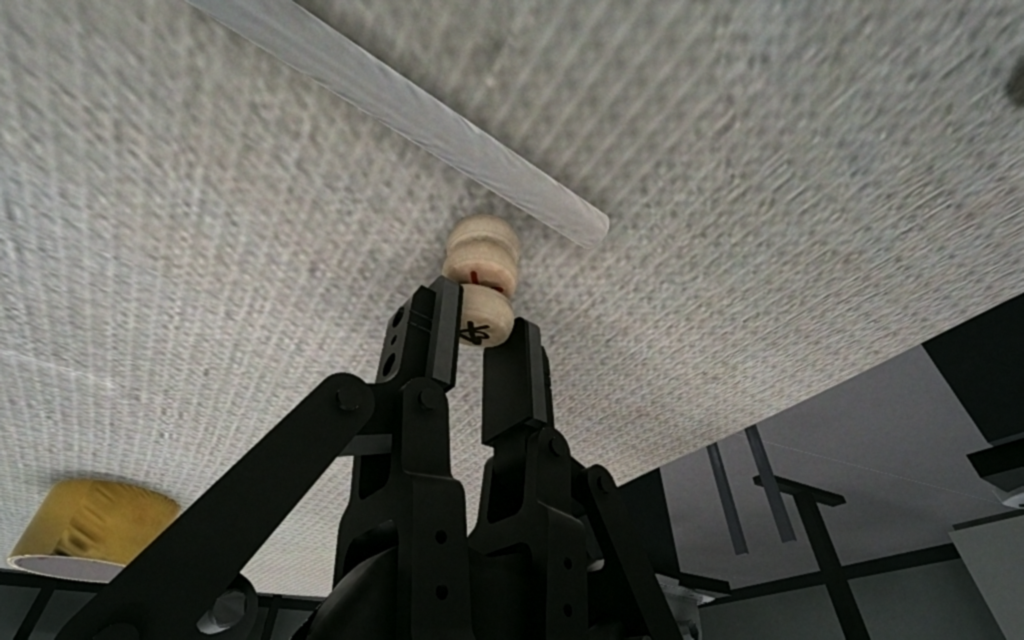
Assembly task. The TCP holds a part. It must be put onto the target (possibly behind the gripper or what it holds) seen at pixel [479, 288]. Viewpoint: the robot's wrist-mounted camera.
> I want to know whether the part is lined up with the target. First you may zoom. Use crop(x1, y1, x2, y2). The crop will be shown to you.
crop(390, 210, 530, 350)
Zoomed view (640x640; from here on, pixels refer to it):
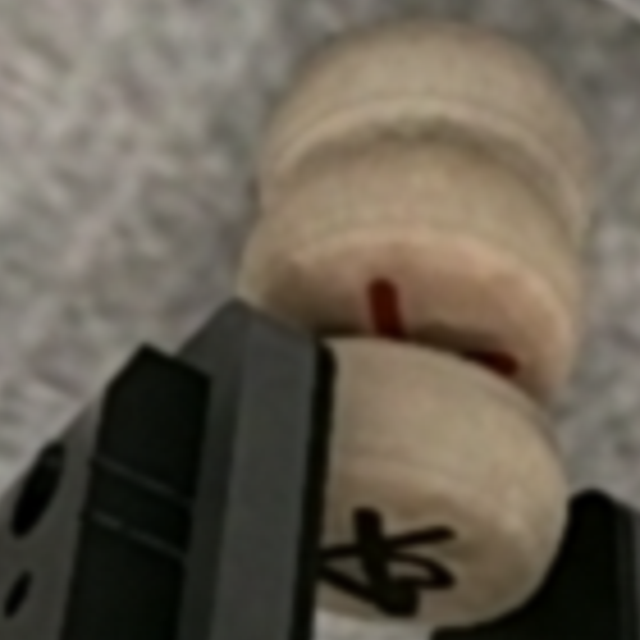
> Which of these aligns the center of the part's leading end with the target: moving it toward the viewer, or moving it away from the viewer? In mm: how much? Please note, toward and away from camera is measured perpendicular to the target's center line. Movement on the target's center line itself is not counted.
3.1 mm toward
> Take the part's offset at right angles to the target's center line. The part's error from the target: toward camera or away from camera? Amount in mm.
Away from camera, 3.1 mm.
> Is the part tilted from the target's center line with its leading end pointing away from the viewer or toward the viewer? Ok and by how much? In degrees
11 degrees toward
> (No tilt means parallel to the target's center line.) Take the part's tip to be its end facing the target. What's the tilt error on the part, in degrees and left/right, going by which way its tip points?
7° right
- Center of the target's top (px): [408, 359]
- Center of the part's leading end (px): [401, 421]
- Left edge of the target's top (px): [243, 348]
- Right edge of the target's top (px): [572, 370]
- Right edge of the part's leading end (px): [565, 450]
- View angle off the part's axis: 60 degrees
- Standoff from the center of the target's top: 3.2 mm
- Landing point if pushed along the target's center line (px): [403, 388]
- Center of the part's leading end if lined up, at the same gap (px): [406, 392]
